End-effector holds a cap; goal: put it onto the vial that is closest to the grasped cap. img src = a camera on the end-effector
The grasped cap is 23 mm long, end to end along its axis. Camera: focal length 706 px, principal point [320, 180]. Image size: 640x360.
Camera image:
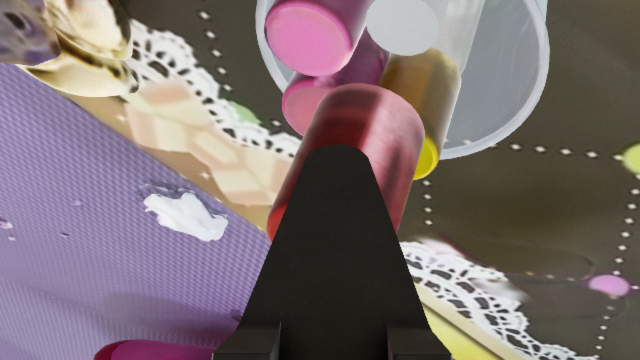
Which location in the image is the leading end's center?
[369, 126]

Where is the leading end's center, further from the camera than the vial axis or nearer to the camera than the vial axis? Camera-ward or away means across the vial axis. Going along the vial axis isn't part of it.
further

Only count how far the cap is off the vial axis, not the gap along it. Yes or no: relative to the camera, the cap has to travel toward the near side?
Yes

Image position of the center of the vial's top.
[401, 25]

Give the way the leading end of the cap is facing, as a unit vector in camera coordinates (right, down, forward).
[0.30, -0.73, 0.62]

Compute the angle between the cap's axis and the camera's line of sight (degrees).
47°

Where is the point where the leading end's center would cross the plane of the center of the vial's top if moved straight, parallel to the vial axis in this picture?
[404, 35]

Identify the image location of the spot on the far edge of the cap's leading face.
[356, 160]

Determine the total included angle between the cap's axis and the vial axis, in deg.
0°
